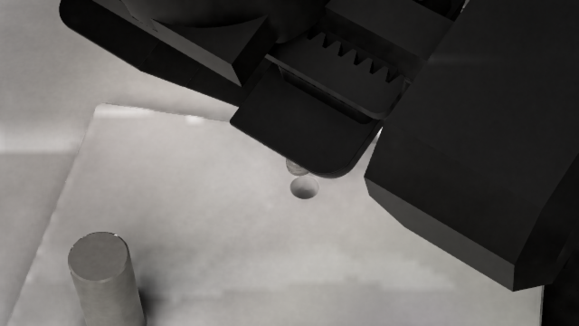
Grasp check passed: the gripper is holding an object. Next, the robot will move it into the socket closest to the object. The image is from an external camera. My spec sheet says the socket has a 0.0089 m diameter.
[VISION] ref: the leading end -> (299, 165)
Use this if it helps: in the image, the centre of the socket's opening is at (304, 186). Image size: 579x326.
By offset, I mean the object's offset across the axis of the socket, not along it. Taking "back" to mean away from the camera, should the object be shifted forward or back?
back

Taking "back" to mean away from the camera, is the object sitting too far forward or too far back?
too far forward

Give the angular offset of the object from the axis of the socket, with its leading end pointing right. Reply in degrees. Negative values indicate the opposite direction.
0

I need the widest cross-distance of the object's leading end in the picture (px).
27 px

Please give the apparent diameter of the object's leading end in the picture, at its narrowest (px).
21 px

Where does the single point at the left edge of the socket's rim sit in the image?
(290, 186)

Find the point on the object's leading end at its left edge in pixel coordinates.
(285, 165)

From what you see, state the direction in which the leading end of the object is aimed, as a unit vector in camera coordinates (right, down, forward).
[0.01, 0.62, 0.78]

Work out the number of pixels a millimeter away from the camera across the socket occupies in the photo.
2.6

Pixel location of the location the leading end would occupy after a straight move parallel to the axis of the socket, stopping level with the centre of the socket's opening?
(299, 190)
